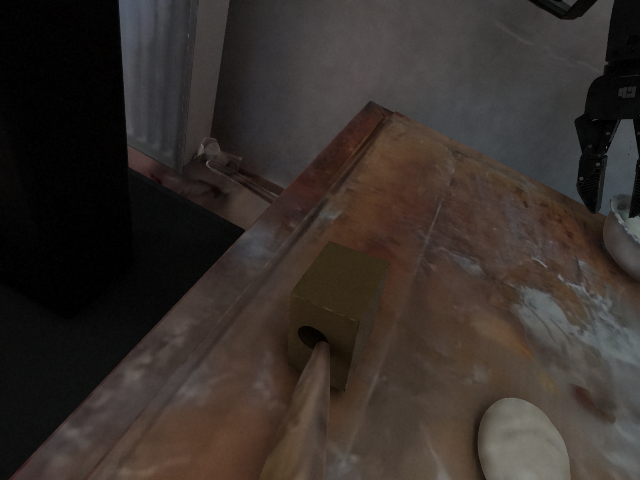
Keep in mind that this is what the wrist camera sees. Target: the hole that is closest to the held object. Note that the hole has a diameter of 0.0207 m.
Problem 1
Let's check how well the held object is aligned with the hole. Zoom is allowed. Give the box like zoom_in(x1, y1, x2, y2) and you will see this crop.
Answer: zoom_in(220, 270, 380, 430)
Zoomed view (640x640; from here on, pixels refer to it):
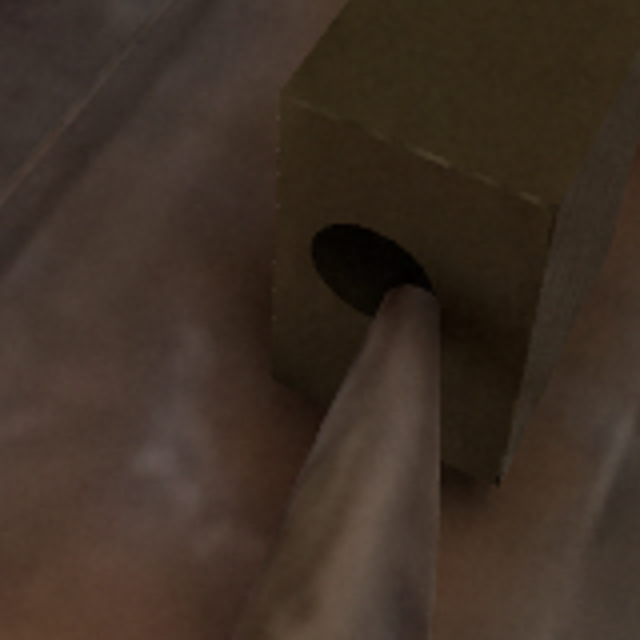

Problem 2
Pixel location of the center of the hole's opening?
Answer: (371, 274)

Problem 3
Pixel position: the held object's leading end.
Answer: (413, 296)

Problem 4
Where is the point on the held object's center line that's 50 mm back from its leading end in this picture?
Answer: (345, 592)

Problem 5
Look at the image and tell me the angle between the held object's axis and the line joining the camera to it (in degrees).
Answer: 45.9°

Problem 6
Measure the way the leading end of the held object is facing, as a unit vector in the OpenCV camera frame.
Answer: [0.18, -0.50, 0.85]

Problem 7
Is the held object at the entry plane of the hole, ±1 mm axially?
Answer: Yes

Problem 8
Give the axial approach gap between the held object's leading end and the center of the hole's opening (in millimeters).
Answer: 0 mm

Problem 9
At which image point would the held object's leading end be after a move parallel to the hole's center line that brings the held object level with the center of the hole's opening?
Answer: (415, 294)

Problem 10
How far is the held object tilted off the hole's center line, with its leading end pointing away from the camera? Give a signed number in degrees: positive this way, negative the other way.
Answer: 11.9

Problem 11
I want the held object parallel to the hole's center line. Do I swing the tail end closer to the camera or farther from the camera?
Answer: Farther

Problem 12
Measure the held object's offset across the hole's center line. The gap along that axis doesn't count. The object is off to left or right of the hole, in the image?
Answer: Right

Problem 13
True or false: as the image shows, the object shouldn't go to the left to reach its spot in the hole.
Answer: False

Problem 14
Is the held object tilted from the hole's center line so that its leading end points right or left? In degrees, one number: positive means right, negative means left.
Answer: -11.9

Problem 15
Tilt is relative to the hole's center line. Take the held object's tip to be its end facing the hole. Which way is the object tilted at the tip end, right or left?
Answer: Left
